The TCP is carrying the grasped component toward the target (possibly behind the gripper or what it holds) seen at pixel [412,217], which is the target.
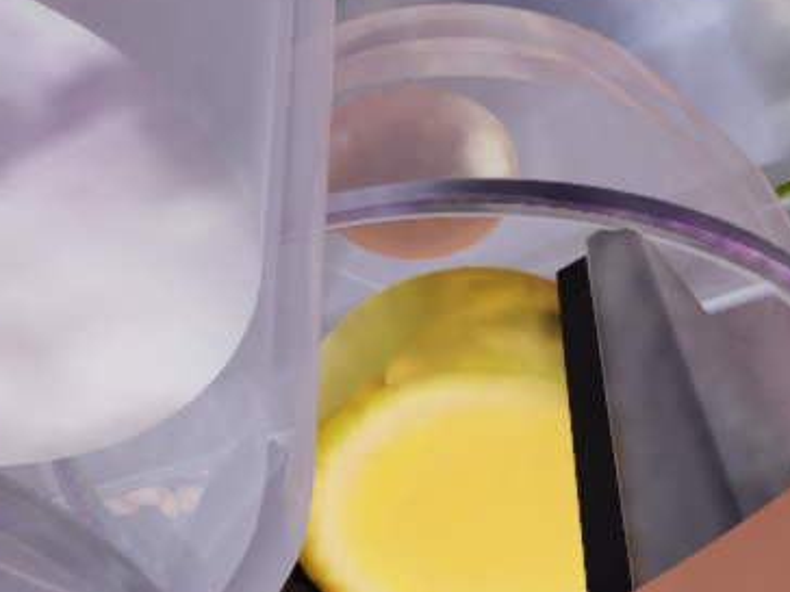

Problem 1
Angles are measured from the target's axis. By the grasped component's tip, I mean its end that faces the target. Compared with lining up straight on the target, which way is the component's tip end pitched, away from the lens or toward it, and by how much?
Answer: Away from the lens, 15°
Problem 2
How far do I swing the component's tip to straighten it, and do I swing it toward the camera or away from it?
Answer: 15°, toward the camera
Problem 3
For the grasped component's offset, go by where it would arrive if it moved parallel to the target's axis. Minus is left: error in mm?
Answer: 5.5 mm
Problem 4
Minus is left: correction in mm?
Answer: -5.5 mm
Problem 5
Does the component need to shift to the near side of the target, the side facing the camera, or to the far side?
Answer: far
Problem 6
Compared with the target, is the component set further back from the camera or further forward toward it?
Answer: Further forward
